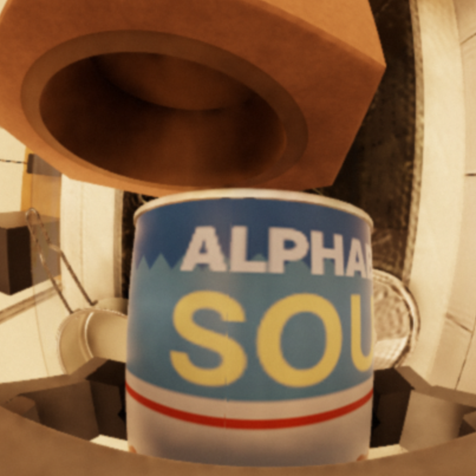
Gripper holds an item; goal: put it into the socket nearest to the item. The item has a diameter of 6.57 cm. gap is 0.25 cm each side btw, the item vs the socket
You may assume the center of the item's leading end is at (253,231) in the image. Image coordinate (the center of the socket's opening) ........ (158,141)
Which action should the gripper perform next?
Shift the item 29.4 mm to the left and 5.9 mm nearer to the camera. Then slide it straight in.
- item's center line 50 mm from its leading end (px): (248,409)
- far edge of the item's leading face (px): (237,251)
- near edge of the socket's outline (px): (145,52)
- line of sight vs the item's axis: 76°
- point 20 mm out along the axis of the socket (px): (146,209)
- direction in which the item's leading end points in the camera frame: [0.02, -0.94, 0.34]
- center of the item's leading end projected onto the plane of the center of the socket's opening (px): (257,162)
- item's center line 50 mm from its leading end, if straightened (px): (244,407)
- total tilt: 2°
